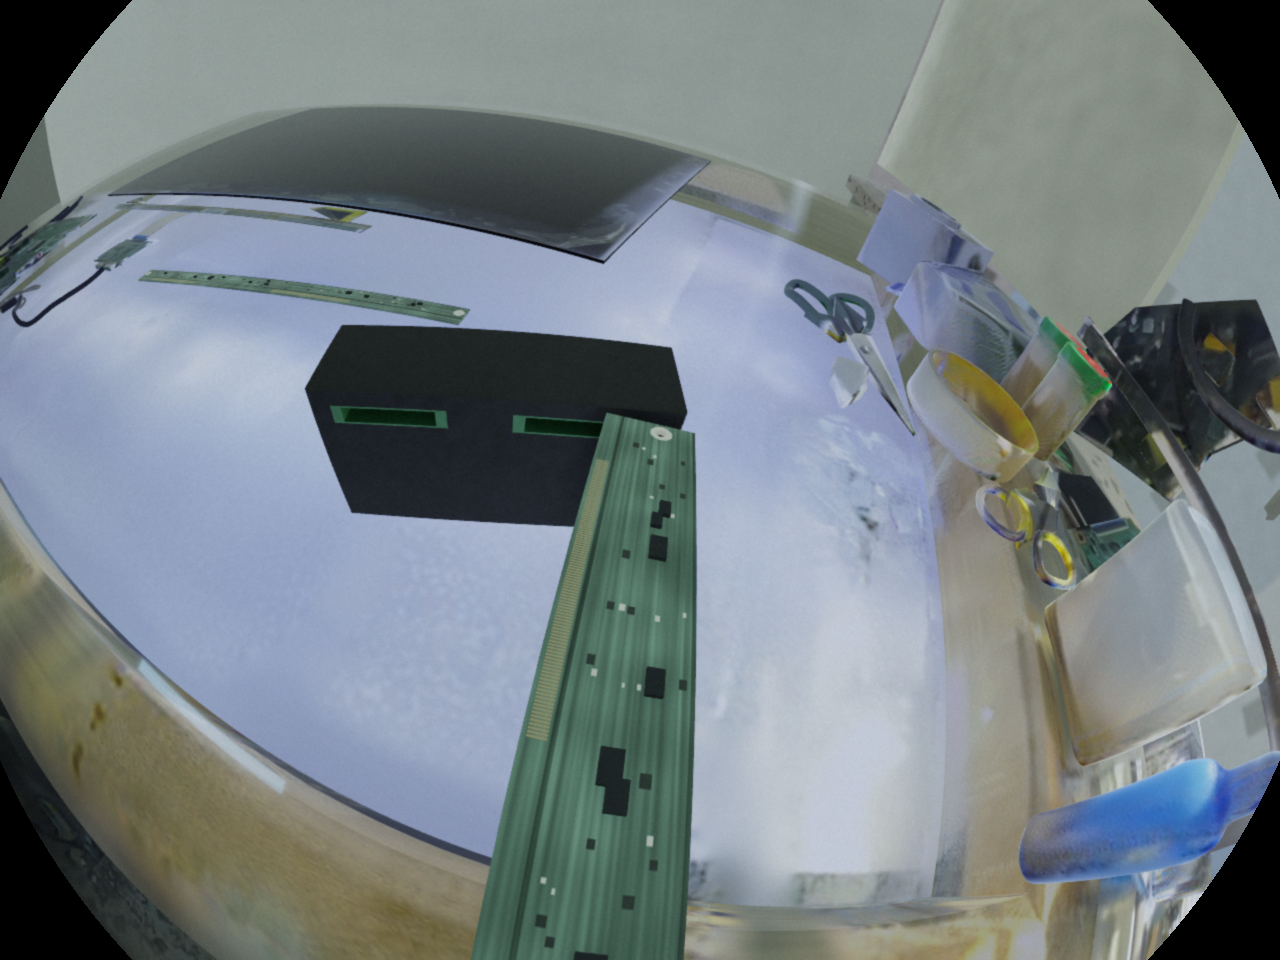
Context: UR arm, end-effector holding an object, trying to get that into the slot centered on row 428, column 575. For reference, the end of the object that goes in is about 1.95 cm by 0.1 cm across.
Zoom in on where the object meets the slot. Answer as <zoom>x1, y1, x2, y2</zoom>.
<zoom>420, 340, 890, 810</zoom>
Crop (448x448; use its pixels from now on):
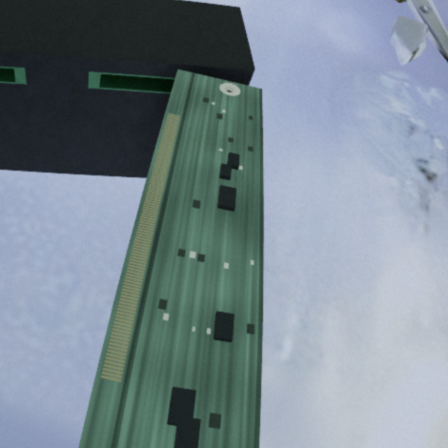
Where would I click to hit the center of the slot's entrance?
[148, 84]
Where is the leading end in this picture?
[219, 80]
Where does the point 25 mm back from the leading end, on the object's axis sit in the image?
[210, 151]
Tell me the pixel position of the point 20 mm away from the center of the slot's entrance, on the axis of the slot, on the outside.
[149, 153]
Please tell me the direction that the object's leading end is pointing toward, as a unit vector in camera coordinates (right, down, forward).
[0.08, -0.60, 0.80]
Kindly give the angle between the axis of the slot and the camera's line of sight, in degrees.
45.1
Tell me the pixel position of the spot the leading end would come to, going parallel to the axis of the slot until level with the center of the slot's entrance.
[218, 69]
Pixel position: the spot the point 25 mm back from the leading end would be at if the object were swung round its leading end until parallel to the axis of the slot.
[234, 173]
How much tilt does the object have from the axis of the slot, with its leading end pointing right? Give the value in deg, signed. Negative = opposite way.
9.9
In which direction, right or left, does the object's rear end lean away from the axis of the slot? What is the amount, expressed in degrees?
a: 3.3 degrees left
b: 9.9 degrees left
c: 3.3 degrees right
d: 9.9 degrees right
b
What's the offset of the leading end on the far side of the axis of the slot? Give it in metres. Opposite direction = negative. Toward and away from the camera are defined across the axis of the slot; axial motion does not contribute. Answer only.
-0.0028
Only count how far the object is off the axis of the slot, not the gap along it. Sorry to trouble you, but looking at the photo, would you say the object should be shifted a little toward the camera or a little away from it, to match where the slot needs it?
away
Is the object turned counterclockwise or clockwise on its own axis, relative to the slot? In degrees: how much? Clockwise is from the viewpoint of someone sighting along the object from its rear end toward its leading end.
0.1 degrees clockwise
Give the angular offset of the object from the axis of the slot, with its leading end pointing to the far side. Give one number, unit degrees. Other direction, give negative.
14.8
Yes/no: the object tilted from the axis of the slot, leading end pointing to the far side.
Yes
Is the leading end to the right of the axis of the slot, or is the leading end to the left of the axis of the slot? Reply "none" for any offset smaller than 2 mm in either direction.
Right
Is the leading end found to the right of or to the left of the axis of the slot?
Right
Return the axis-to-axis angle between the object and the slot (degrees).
17.8
